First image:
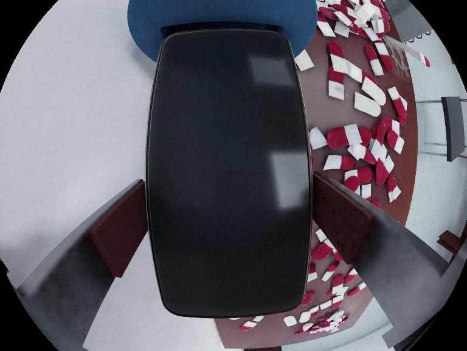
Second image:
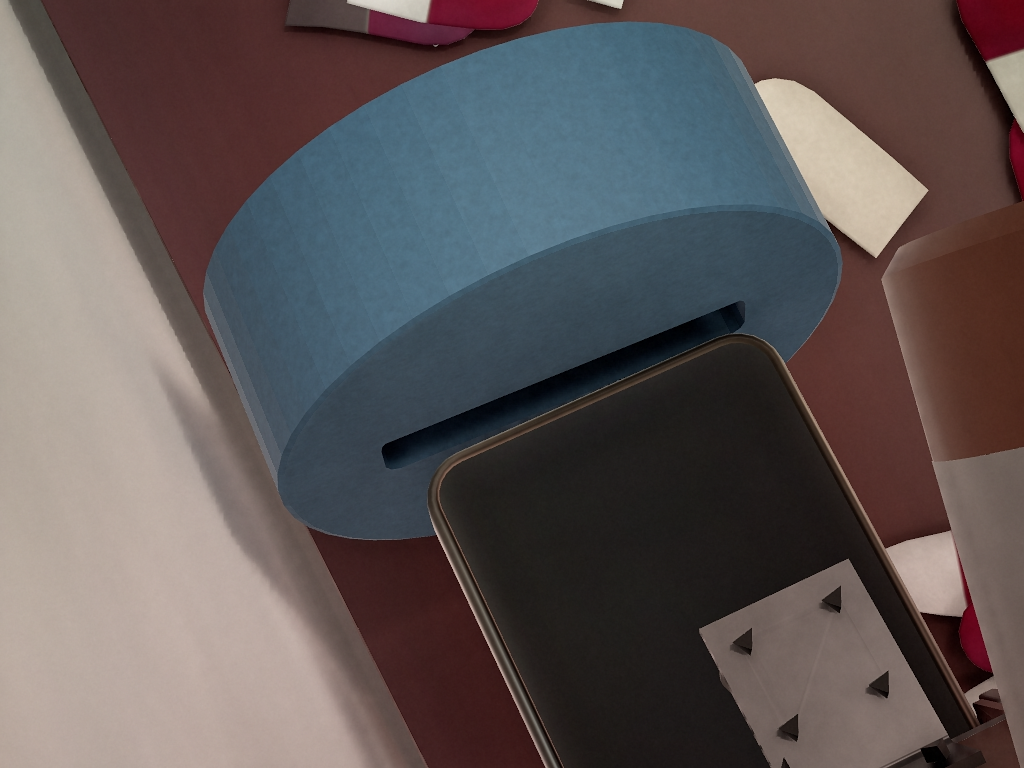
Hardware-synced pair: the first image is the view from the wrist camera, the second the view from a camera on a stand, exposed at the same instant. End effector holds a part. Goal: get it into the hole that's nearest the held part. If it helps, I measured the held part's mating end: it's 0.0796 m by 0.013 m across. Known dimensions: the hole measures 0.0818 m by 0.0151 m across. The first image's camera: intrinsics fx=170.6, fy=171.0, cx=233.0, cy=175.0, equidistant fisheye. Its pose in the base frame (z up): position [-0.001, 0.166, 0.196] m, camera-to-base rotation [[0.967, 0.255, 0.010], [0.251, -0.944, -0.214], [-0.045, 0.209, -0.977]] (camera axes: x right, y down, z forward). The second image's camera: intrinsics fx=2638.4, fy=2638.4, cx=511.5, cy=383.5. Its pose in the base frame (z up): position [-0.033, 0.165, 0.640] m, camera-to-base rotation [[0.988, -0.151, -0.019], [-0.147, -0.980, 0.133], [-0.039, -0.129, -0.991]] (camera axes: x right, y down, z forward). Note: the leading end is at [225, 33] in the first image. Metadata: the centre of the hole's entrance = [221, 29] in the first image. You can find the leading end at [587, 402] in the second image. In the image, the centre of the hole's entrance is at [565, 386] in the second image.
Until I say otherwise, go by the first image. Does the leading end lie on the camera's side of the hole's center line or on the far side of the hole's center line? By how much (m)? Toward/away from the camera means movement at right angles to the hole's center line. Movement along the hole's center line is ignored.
camera's side, 0.0007 m

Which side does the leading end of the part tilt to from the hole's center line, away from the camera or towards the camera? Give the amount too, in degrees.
towards, 1°

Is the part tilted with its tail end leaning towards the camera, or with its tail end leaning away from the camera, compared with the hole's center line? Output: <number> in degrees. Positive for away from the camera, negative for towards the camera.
1
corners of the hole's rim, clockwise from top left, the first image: [159, 27], [284, 26], [278, 41], [165, 42]
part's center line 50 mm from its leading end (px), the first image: [226, 95]
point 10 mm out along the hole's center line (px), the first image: [220, 38]
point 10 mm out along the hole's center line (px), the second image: [584, 426]
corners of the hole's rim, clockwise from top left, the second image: [379, 446], [745, 298], [744, 328], [387, 473]
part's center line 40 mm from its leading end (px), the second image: [671, 567]
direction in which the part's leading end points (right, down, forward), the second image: [-0.41, -0.83, 0.38]
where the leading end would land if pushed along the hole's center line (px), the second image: [577, 380]
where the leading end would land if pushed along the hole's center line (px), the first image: [225, 29]
